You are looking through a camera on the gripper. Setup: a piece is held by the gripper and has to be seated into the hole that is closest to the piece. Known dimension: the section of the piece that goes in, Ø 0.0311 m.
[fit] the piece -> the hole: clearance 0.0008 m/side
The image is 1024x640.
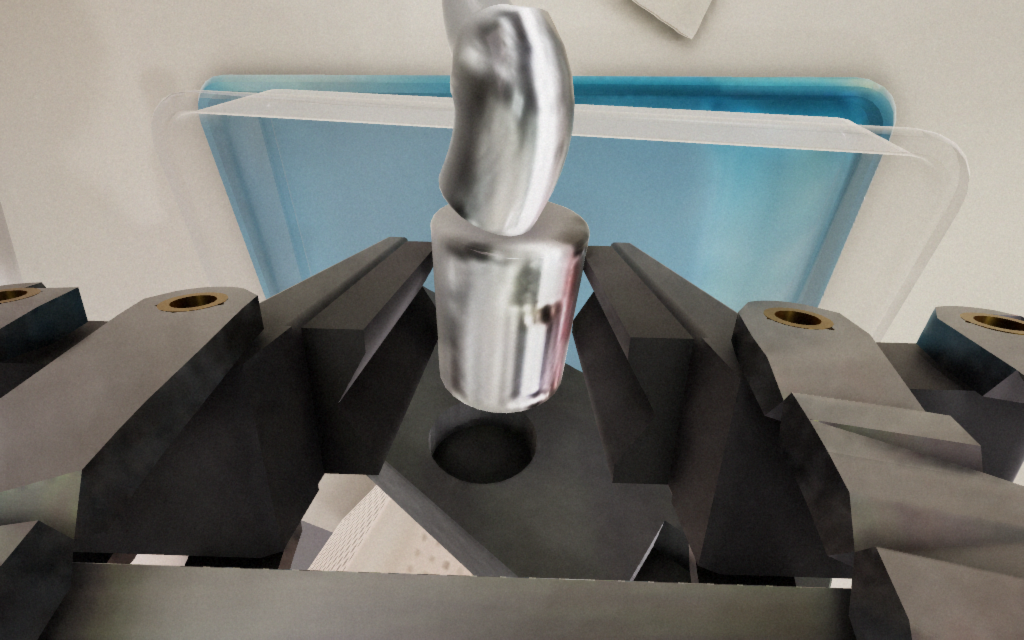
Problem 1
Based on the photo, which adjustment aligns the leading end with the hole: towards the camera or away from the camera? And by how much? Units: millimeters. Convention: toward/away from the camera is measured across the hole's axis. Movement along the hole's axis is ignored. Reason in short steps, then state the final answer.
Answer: Leading end at [501, 369], hole at [483, 437]
Gap along the axis ≈ 32.3 mm
Pushed straight in, it lands at [495, 452]
Its miss has a component of 14.5 px towards the camera
Scale that way ≈ 2.66 px/mm
Offset = 14.5 / 2.66 = 5.5 mm
Final answer: away, 5.5 mm

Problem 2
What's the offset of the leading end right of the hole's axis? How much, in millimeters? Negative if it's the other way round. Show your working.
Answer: Leading end at [501, 369], hole at [483, 437]
Gap along the axis ≈ 32.3 mm
Pushed straight in, it lands at [495, 452]
Its miss has a component of 13.0 px right
Scale that way ≈ 3.34 px/mm
Offset = 13.0 / 3.34 = 3.9 mm
Final answer: 3.9

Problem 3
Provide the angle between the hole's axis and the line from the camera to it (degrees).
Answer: 41 degrees

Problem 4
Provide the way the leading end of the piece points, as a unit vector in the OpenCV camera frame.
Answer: [-0.06, 0.82, 0.57]

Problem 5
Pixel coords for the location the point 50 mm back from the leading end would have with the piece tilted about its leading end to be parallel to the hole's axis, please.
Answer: [514, 171]

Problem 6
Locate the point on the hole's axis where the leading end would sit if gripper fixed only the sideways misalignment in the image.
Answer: [487, 354]

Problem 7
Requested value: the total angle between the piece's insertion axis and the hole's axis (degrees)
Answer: 1 degree
